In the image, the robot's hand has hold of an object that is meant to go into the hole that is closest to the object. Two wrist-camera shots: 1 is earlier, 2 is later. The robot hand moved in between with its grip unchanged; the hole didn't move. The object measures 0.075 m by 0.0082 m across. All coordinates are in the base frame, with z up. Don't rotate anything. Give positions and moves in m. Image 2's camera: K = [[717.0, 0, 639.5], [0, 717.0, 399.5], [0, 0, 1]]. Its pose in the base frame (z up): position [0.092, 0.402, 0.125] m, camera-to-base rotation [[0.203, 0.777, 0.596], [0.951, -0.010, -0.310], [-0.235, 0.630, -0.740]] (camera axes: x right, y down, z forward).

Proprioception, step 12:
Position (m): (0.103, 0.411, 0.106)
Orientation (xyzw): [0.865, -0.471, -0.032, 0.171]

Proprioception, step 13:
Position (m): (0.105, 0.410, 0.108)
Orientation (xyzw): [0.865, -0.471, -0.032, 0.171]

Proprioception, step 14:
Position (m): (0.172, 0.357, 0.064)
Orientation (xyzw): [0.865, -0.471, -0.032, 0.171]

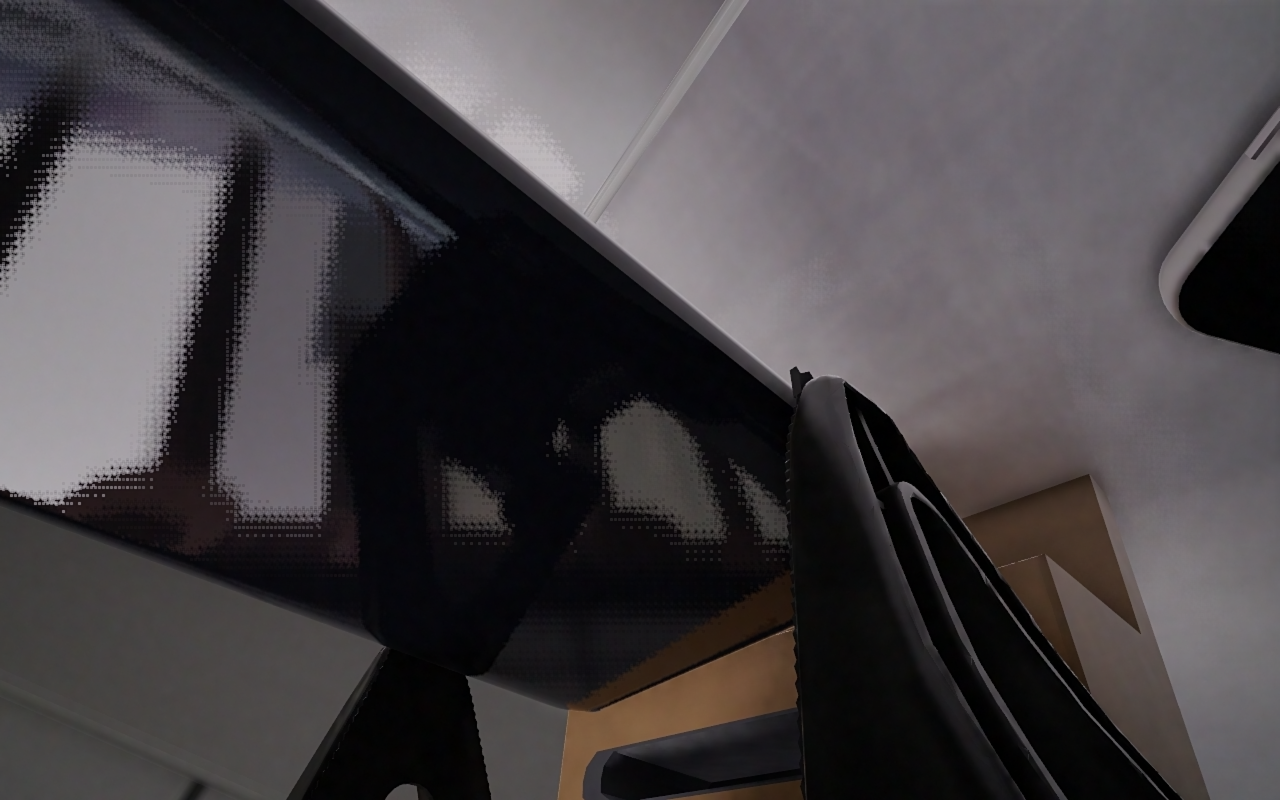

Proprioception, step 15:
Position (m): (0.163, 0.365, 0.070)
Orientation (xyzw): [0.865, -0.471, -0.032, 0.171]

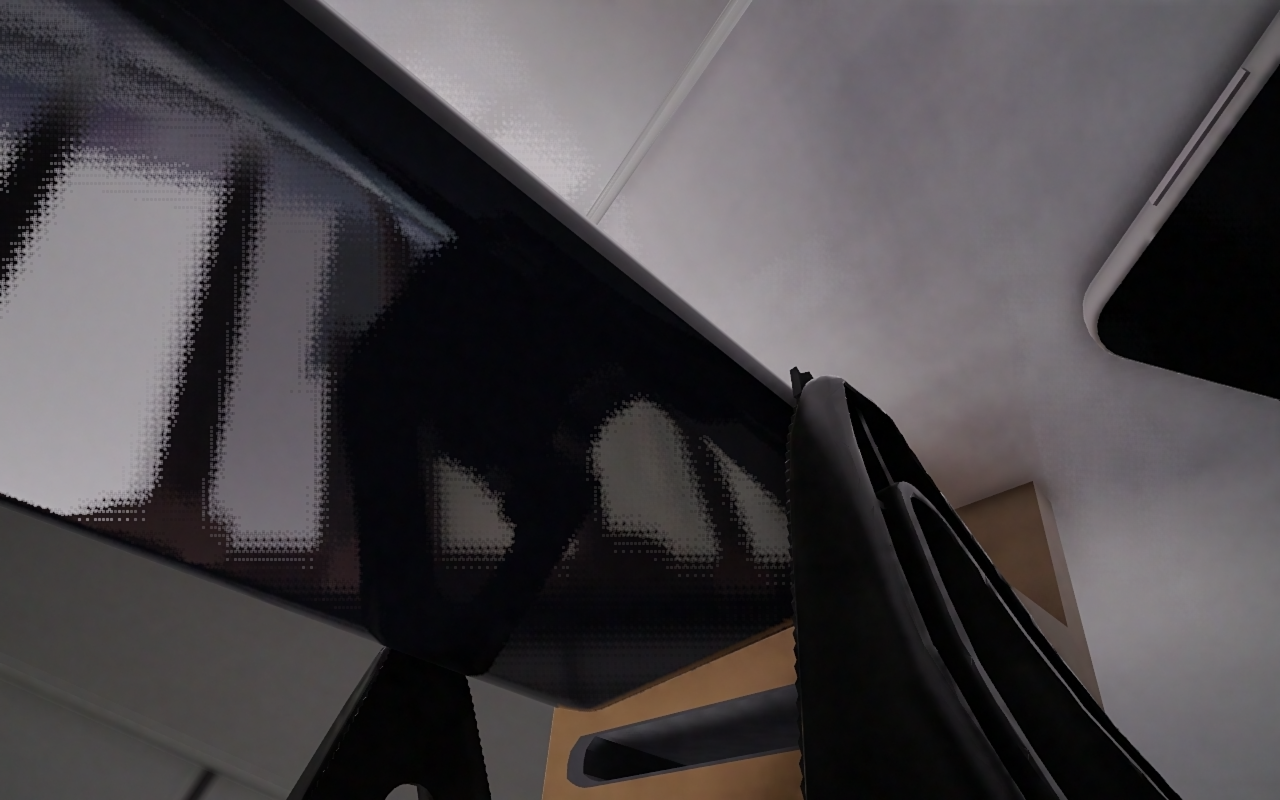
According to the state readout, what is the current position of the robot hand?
(0.163, 0.365, 0.070)
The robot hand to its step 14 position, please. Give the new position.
(0.172, 0.357, 0.064)
